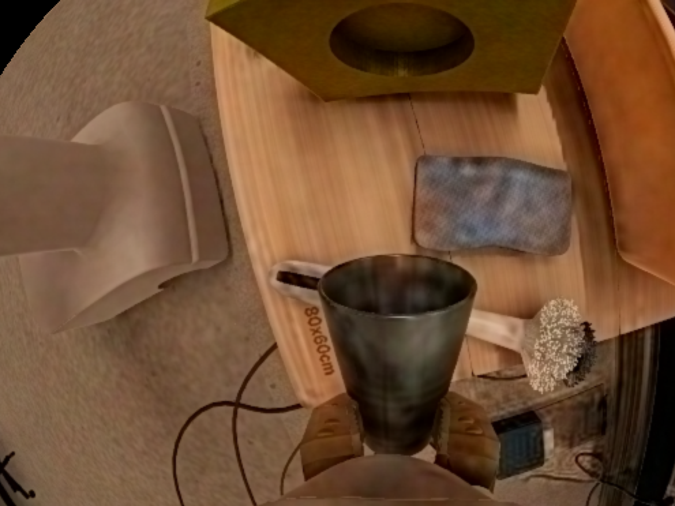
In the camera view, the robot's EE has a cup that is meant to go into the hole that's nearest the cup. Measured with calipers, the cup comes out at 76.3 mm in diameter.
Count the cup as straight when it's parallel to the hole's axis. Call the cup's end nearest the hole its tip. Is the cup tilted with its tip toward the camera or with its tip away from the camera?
It's tilted 14° with its tip toward the camera.
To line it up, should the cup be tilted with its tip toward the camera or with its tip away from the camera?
Tilt it 14° with its tip away from the camera.
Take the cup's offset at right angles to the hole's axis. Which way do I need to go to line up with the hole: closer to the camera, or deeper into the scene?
Deeper into the scene.
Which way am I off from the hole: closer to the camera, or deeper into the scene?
Closer to the camera.
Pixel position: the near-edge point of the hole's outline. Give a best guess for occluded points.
(402, 2)
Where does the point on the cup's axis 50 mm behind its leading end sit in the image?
(397, 363)
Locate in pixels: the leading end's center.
(397, 277)
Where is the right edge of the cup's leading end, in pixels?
(477, 278)
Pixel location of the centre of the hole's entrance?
(401, 45)
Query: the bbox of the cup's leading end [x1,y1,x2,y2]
[317, 253, 477, 316]
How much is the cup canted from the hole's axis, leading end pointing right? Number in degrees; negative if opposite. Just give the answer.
-1
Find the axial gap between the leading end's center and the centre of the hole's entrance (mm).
126 mm
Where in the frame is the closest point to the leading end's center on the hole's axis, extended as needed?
(398, 275)
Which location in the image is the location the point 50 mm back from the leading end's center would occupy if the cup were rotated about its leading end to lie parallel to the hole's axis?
(396, 375)
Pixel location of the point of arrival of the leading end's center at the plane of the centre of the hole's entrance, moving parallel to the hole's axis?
(400, 37)
